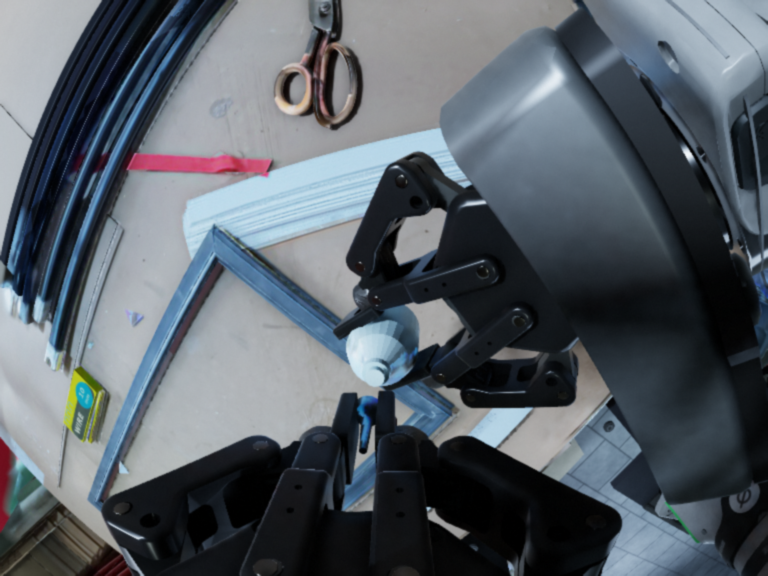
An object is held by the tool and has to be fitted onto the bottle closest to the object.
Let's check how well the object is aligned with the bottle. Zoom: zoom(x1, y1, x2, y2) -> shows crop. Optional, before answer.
zoom(300, 350, 430, 480)
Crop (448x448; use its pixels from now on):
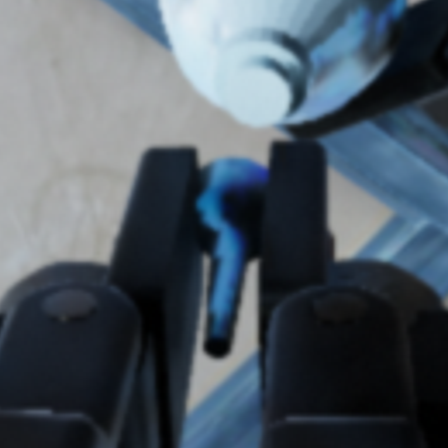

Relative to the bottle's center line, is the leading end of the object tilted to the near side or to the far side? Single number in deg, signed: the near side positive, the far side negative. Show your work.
If it were straight, the object would be seen about 32° from end-on
It's seen about 29° from end-on
Its tail end leans 32 - 29 = 3° to the near side, so its leading end points to the far side
Answer: -3

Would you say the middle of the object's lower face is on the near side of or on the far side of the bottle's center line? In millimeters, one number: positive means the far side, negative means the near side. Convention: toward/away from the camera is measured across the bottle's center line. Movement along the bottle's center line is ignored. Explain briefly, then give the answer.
Leading end at [235, 202], bottle at [257, 97]
Gap along the axis ≈ 16.5 mm
Pushed straight on, it lands at [248, 141]
Its miss has a component of 44.9 px to the far side
Scale that way ≈ 6.49 px/mm
Offset = 44.9 / 6.49 = 6.9 mm
Answer: 6.9

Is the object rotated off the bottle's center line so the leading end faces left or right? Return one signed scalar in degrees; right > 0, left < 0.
-1

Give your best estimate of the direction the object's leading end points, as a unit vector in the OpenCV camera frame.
[0.04, -0.19, 0.98]

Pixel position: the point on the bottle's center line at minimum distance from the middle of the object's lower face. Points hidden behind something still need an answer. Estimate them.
[245, 156]

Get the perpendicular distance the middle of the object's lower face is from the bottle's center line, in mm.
6.9 mm
